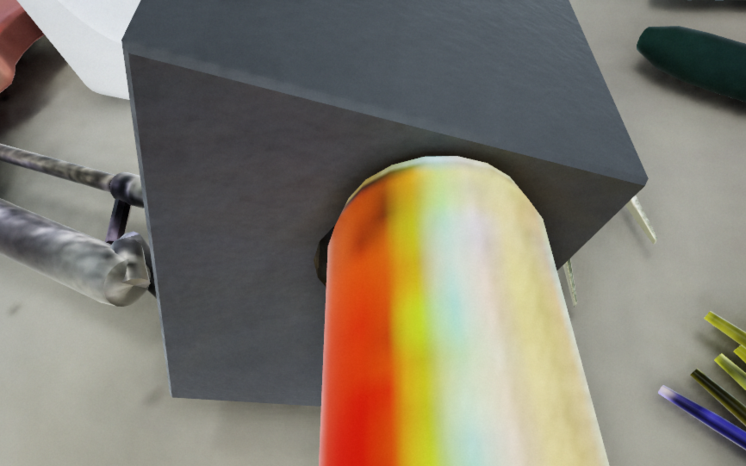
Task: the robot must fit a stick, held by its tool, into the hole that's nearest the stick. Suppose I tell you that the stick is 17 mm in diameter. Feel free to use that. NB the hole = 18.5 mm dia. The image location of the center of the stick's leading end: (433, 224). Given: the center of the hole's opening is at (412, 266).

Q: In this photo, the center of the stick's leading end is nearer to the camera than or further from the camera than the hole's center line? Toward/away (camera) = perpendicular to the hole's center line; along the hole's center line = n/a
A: Nearer
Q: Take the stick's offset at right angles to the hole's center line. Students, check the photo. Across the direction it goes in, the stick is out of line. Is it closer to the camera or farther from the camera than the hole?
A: Closer
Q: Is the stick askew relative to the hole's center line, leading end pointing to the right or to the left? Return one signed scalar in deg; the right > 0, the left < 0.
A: 0
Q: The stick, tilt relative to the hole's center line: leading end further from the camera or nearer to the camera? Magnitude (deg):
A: 0 deg
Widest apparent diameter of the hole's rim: 193 px
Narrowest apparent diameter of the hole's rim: 112 px
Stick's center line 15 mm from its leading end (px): (452, 399)
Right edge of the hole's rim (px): (508, 258)
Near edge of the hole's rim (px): (404, 200)
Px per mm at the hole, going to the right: 10.3
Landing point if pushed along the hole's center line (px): (432, 215)
